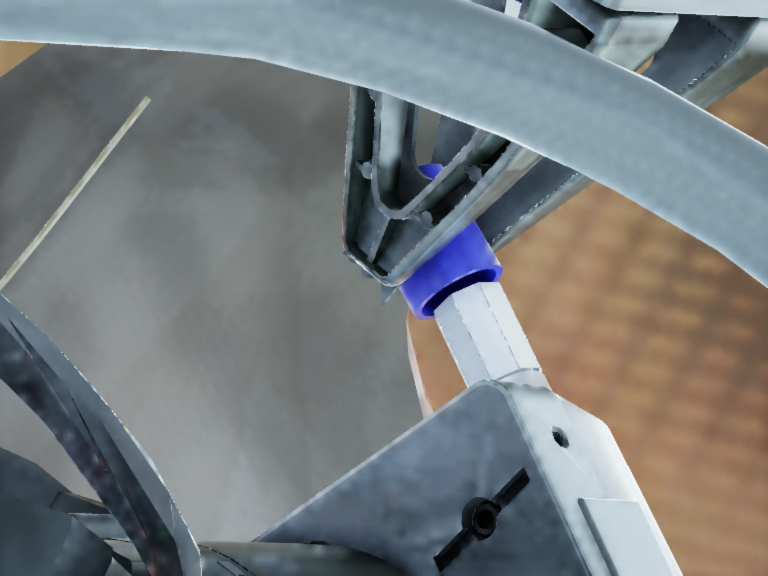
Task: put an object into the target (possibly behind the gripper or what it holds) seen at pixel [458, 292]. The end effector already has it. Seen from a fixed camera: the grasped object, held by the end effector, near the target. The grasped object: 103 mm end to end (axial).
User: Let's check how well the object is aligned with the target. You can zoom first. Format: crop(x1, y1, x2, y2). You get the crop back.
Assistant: crop(370, 230, 510, 370)
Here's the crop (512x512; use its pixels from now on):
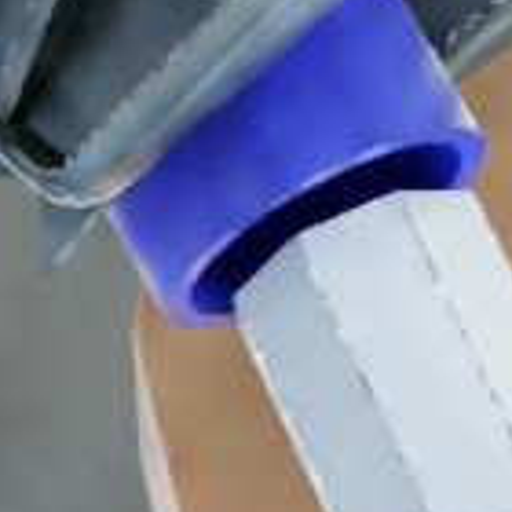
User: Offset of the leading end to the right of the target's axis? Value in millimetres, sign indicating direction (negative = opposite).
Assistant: 0.5
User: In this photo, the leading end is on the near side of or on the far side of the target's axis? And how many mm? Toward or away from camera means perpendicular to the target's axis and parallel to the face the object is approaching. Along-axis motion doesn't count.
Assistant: 1.5 mm to the far side
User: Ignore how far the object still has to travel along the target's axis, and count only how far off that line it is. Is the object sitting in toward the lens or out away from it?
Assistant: out
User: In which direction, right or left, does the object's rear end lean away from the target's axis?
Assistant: left
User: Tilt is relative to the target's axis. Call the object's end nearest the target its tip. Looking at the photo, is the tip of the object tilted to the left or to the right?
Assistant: To the right.
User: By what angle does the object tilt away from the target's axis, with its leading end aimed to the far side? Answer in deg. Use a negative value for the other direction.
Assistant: 8
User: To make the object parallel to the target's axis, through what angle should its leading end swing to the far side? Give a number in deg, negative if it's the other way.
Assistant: -8
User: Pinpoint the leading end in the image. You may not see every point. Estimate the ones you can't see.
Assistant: [357, 265]
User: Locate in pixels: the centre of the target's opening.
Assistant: [324, 228]
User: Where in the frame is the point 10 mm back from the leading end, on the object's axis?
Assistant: [440, 435]
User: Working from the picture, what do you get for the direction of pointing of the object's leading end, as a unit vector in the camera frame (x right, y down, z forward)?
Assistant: [-0.39, -0.82, 0.42]
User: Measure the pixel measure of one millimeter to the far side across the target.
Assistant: 5.7
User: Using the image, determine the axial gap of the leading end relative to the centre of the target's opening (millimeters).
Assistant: 2.0
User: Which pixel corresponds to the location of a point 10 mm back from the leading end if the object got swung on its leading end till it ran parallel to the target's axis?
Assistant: [455, 437]
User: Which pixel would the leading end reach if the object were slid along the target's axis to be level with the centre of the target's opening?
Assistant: [338, 230]
